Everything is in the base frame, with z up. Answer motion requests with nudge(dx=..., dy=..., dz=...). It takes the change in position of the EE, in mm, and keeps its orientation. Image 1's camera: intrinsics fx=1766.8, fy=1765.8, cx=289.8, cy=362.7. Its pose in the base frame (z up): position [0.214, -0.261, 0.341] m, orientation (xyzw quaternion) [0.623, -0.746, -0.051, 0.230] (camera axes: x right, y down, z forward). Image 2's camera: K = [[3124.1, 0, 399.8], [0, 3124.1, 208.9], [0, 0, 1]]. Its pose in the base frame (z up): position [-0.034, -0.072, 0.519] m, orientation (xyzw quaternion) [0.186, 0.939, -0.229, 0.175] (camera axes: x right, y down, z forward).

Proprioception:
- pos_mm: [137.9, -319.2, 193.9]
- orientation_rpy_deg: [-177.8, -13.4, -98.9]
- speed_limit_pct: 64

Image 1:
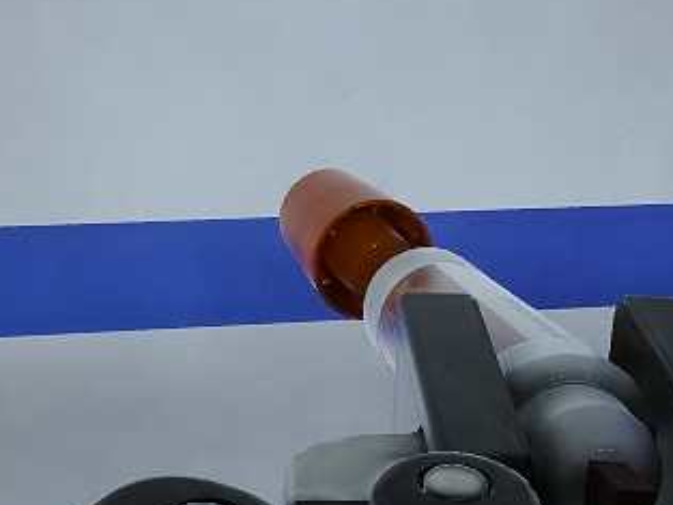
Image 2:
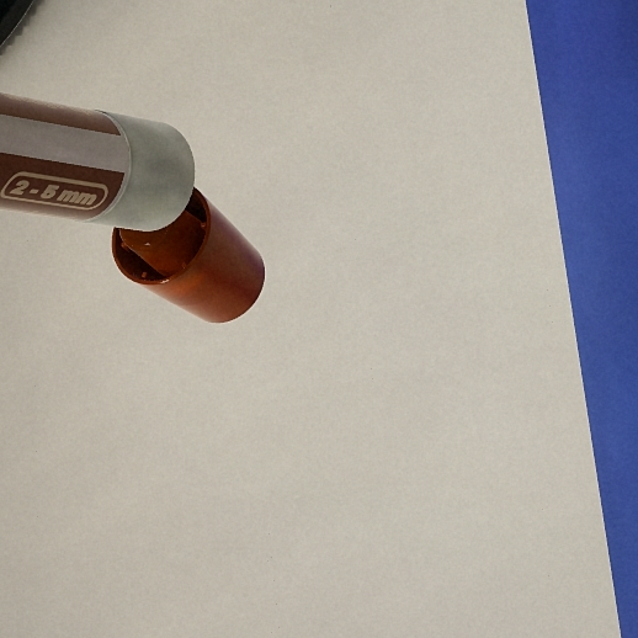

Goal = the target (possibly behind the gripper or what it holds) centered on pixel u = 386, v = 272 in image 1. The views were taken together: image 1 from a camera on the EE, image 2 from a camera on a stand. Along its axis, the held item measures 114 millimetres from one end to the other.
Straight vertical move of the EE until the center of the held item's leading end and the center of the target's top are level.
nudge(dx=0.0, dy=0.0, dz=-4.3)
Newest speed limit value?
64%
